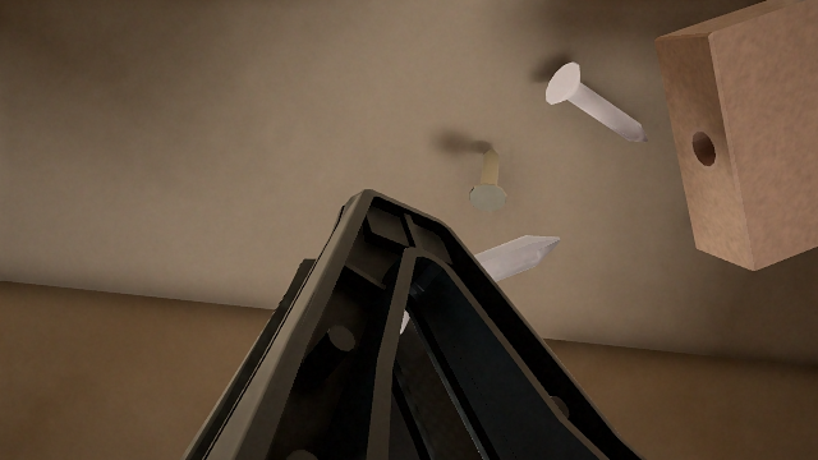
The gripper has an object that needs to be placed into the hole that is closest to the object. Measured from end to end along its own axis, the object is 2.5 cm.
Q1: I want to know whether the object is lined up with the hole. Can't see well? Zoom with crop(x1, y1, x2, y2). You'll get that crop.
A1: crop(410, 0, 780, 370)
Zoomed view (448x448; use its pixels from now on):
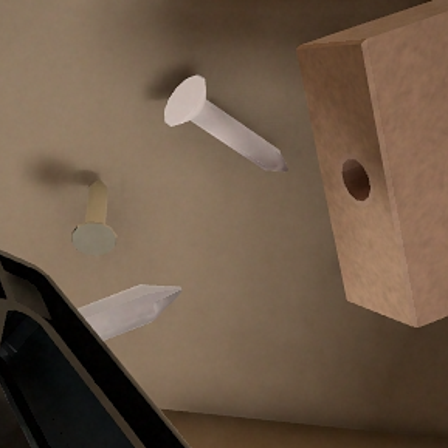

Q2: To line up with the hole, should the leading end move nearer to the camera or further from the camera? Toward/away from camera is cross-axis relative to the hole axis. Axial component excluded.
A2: Nearer

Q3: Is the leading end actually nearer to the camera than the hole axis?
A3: No

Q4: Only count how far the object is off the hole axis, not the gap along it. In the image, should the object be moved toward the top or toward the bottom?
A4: Top

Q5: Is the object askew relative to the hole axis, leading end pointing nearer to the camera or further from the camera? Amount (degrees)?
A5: 1° nearer

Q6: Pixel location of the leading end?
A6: (180, 289)

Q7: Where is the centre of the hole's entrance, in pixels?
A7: (355, 180)

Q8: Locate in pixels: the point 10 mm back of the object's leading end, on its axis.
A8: (98, 321)

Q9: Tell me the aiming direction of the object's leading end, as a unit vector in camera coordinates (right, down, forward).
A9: [0.93, -0.35, 0.11]

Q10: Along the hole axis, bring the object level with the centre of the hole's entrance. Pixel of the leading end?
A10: (360, 223)

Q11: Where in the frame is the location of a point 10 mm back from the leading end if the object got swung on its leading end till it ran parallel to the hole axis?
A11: (98, 320)
